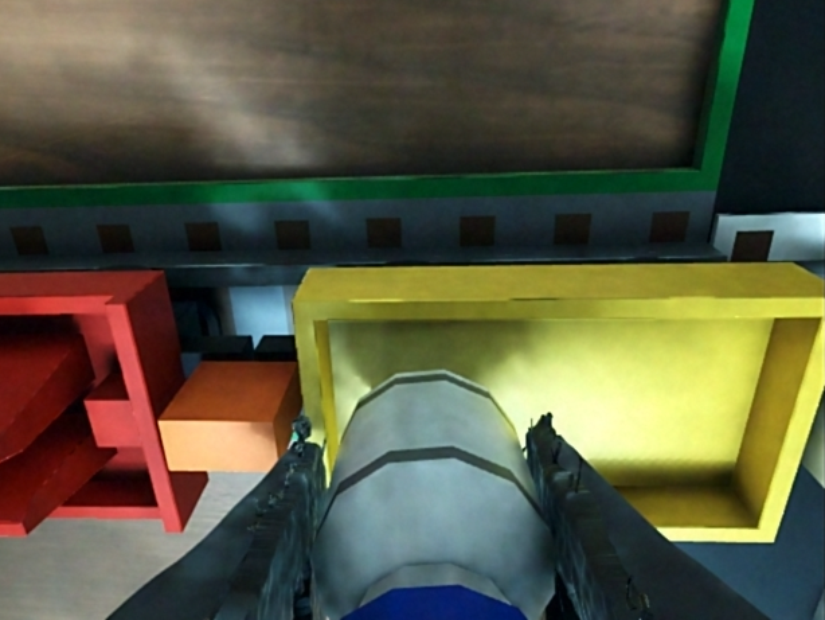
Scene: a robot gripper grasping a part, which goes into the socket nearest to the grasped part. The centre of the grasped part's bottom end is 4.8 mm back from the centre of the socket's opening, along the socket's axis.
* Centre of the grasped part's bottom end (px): (428, 449)
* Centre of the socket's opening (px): (551, 431)
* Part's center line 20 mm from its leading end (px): (431, 519)
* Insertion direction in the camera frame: [0.05, -0.40, 0.92]
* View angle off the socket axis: 39°
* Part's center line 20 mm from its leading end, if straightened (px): (429, 533)
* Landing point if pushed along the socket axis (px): (428, 433)
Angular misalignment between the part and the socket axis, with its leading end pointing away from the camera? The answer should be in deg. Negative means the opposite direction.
+7
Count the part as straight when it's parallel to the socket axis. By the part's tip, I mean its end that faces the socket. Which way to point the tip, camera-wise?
Toward the camera.
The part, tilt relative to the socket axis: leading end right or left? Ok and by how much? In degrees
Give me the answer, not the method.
2° left
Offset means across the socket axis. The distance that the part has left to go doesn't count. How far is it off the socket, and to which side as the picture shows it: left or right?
23.4 mm to the left
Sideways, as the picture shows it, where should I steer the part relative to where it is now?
Further right
